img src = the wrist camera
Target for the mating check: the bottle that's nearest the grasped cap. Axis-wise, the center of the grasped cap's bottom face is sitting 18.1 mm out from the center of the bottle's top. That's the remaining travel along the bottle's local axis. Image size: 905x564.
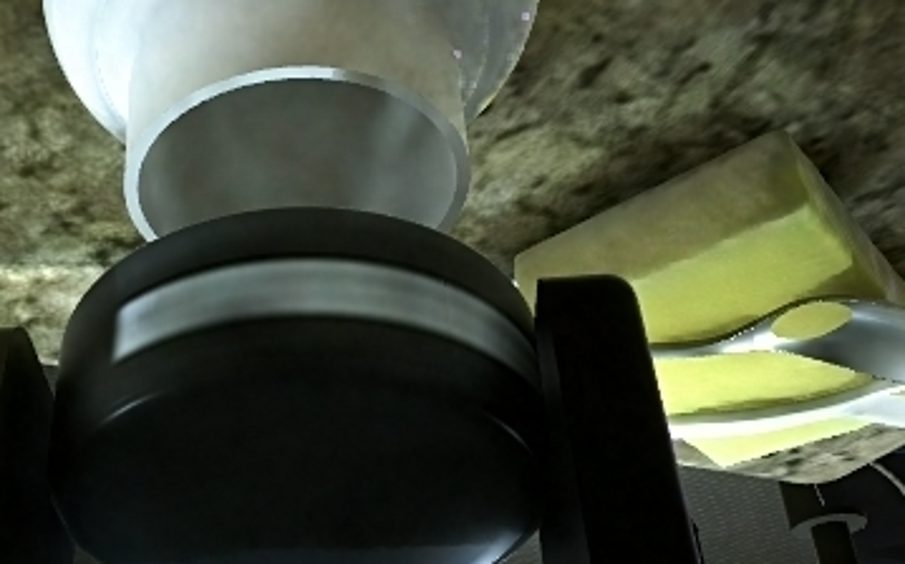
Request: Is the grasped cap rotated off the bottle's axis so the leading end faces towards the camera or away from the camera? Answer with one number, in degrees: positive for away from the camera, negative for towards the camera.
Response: 7
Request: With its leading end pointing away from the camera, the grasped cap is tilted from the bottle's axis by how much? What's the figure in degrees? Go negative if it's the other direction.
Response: 7
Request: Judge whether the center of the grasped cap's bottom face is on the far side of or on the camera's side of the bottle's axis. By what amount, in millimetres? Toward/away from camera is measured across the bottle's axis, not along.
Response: 2 mm to the far side
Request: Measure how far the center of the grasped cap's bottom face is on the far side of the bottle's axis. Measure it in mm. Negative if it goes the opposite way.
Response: 2
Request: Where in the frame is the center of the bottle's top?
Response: (296, 195)
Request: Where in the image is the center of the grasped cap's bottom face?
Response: (297, 372)
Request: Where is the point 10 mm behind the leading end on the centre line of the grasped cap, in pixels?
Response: (299, 471)
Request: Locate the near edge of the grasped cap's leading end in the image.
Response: (290, 201)
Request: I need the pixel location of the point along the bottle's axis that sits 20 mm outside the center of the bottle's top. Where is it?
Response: (303, 383)
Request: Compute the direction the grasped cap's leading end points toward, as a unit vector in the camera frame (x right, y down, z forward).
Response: [0.01, -0.82, 0.57]
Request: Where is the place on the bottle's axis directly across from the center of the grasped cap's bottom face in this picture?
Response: (302, 363)
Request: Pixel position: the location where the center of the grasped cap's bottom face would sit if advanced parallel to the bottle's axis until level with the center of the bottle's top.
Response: (291, 205)
